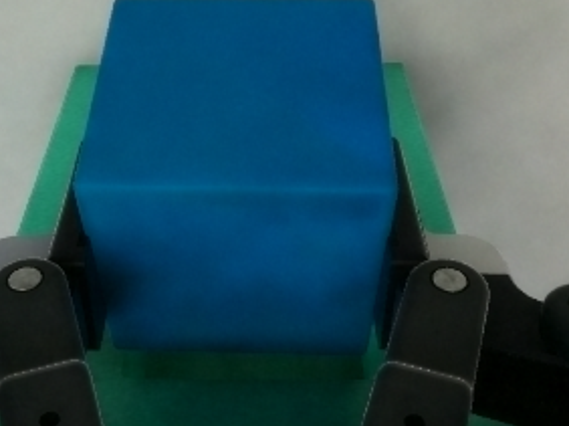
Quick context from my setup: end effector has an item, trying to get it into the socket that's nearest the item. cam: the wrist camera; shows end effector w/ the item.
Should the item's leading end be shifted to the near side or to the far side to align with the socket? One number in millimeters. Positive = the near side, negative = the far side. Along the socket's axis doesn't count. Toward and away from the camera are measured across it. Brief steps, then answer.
Leading end at [242, 254], socket at [253, 285]
Gap along the axis ≈ 9.3 mm
Pushed straight in, it lands at [243, 285]
Its miss has a component of 0.1 px to the far side
Scale that way ≈ 3.13 px/mm
Offset = 0.1 / 3.13 = 0.0 mm
=> 0.0
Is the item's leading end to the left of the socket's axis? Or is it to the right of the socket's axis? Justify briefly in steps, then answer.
Leading end at [242, 254], socket at [253, 285]
Gap along the axis ≈ 9.3 mm
Pushed straight in, it lands at [243, 285]
Its miss has a component of 10.8 px left
Scale that way ≈ 4.52 px/mm
Offset = 10.8 / 4.52 = 2.4 mm
=> left
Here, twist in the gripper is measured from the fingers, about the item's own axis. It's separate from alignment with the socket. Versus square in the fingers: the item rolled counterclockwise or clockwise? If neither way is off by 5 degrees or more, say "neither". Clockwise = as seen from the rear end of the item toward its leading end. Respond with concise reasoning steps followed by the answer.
Across its leading end, its midline runs from [127, 251] to [359, 256]
Square in the fingers, that would run from [127, 254] to [359, 254]
So it's rolled about 1° clockwise
=> neither
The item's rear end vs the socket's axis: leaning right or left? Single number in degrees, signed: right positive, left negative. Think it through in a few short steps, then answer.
Leading end at [242, 254]
30 mm back along its center line: [240, 158]
If it were straight, that would be at [241, 137]
The difference has a component of 0.6 px left
At about 5.24 px/mm, that's 0.6 / 5.24 = 0.1 mm
Its rear end leans asin(0.1 / 30) = 0° that way
=> 0
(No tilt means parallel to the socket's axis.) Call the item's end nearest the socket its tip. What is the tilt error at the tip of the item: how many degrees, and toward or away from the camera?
12° away from the camera
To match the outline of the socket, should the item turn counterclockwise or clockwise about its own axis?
counterclockwise
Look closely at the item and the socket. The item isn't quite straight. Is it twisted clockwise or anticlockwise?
clockwise
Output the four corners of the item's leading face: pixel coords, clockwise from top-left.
[140, 167], [352, 170], [367, 359], [112, 353]
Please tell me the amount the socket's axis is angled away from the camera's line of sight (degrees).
47 degrees
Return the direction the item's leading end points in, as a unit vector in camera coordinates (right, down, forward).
[0.03, 0.67, 0.74]
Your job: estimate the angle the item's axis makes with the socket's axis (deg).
12 degrees
